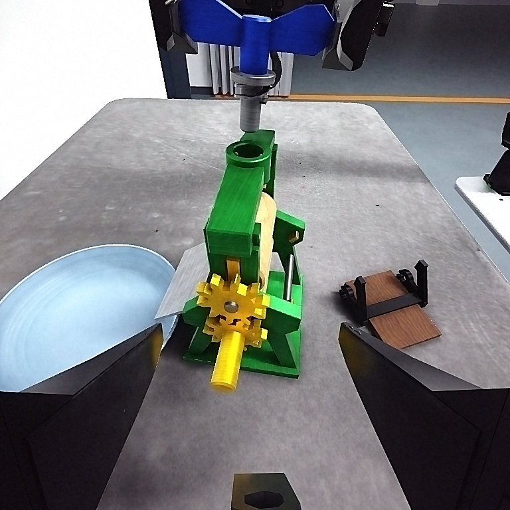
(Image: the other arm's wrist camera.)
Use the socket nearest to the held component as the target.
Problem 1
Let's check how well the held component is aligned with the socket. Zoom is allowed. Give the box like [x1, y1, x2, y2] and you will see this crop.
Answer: [180, 50, 320, 190]
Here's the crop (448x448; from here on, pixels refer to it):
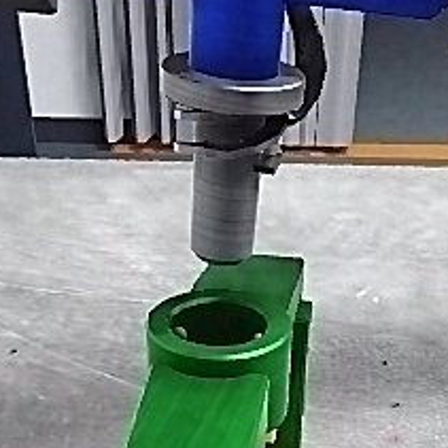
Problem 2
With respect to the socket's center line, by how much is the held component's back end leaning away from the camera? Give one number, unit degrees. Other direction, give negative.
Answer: 1
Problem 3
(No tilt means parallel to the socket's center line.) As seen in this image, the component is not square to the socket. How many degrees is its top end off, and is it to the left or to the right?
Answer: 4 degrees, to the right
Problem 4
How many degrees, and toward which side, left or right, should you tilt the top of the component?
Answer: 4 degrees, left
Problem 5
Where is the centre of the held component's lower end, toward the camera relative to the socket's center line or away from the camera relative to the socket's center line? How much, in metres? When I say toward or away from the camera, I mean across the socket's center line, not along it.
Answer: toward, 0.003 m
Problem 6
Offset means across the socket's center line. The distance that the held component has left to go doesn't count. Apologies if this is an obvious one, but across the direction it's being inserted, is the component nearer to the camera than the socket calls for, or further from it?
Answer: nearer
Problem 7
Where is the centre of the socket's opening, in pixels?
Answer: (219, 320)
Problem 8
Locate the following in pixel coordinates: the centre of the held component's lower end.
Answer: (221, 256)
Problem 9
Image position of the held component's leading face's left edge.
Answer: (189, 253)
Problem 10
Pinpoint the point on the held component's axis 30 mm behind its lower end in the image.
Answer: (233, 71)
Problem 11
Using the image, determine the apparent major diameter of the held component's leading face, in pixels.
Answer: 63 px
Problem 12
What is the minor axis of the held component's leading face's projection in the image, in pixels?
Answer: 25 px
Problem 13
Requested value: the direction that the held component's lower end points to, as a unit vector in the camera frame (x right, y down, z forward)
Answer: [-0.09, 0.70, 0.71]
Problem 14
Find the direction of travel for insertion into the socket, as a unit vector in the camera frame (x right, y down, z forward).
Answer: [-0.01, 0.69, 0.72]
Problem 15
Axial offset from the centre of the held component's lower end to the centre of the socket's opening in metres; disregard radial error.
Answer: 0.014 m
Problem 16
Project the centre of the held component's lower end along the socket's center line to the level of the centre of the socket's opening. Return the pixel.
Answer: (221, 328)
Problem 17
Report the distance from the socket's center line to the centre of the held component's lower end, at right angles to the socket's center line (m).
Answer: 0.003 m
